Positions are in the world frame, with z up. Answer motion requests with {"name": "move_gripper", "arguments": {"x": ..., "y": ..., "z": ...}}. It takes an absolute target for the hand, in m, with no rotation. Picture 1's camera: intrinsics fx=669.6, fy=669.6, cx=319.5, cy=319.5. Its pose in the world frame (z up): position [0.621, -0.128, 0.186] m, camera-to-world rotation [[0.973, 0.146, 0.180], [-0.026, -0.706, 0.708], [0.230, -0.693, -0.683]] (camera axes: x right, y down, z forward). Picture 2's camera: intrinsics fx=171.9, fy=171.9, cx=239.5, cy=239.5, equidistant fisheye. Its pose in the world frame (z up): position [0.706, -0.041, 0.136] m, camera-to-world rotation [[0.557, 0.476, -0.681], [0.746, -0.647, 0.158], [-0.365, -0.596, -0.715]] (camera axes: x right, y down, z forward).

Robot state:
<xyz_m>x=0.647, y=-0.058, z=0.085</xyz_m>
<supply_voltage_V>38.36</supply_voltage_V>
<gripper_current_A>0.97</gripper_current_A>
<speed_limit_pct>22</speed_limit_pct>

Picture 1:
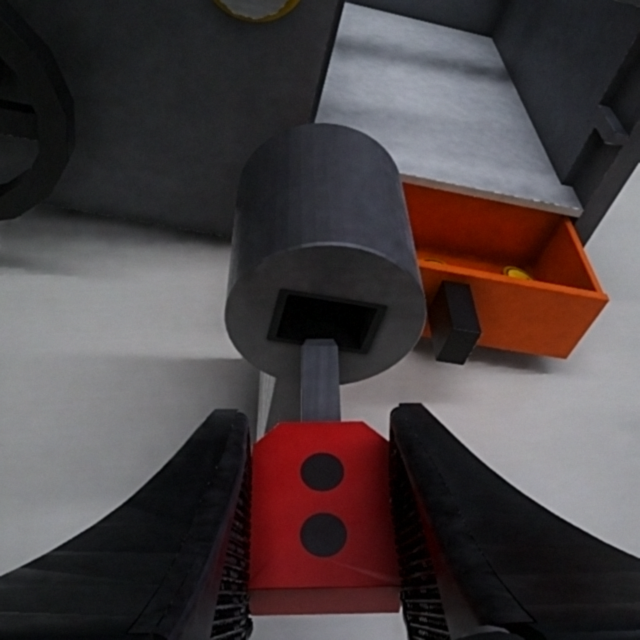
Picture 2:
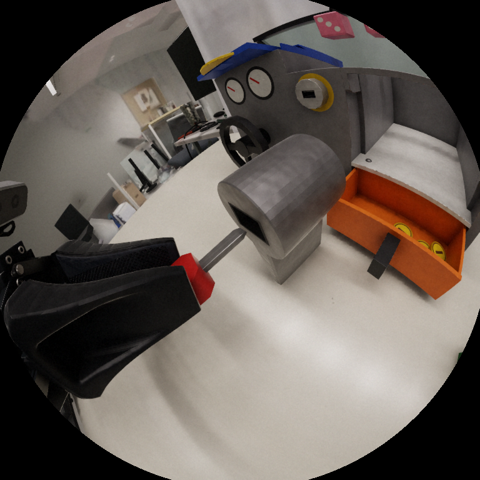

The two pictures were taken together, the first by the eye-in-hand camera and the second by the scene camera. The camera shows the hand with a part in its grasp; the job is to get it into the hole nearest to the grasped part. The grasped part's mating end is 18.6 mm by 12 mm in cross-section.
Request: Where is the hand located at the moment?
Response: x=0.647, y=-0.058, z=0.085
